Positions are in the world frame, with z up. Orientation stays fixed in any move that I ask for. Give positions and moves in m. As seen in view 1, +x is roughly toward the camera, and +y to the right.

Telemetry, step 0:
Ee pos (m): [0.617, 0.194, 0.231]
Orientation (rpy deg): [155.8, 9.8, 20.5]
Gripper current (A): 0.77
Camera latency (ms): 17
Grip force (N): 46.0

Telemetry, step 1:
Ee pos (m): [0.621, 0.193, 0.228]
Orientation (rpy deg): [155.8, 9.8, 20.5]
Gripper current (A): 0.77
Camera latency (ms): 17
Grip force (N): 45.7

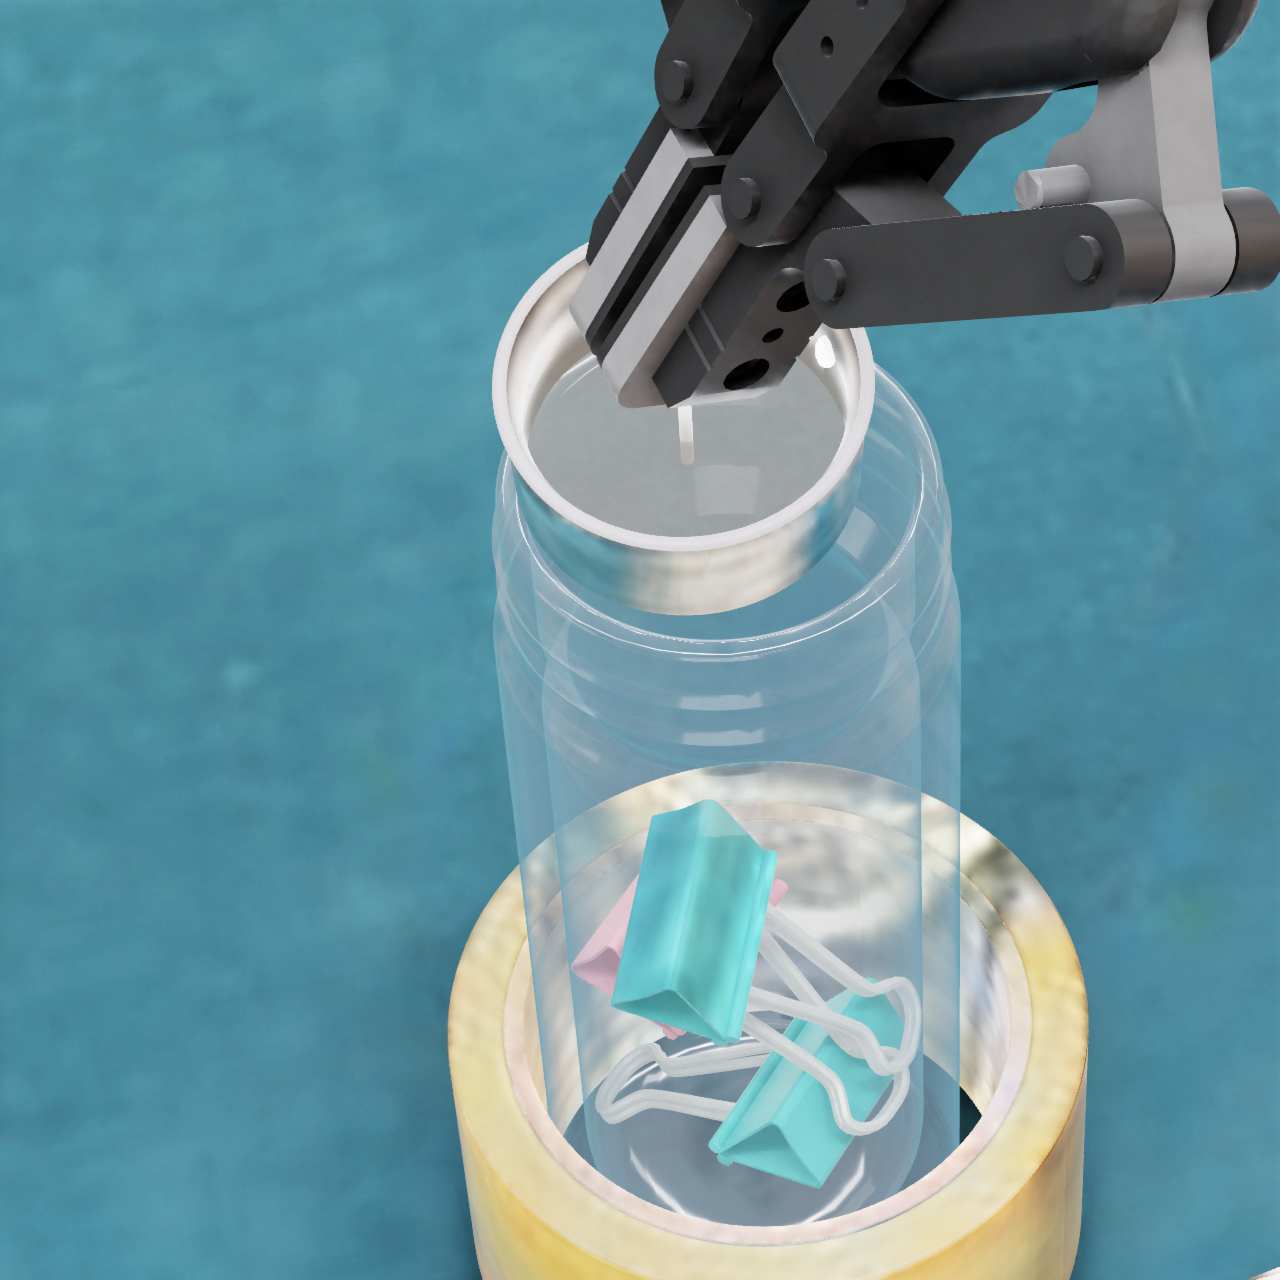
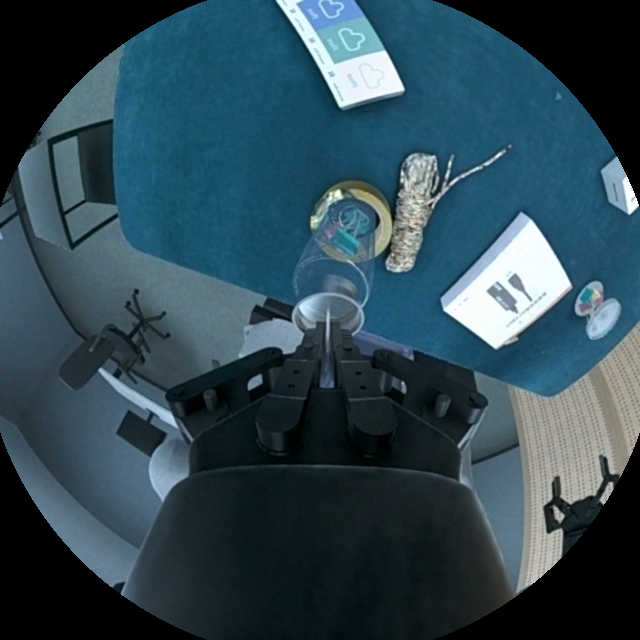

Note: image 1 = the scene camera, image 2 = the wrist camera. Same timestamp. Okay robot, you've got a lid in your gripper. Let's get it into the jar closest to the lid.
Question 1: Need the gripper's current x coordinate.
0.621

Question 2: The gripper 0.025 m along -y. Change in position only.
[0.000, -0.025, 0.000]

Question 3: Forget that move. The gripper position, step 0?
[0.617, 0.194, 0.231]
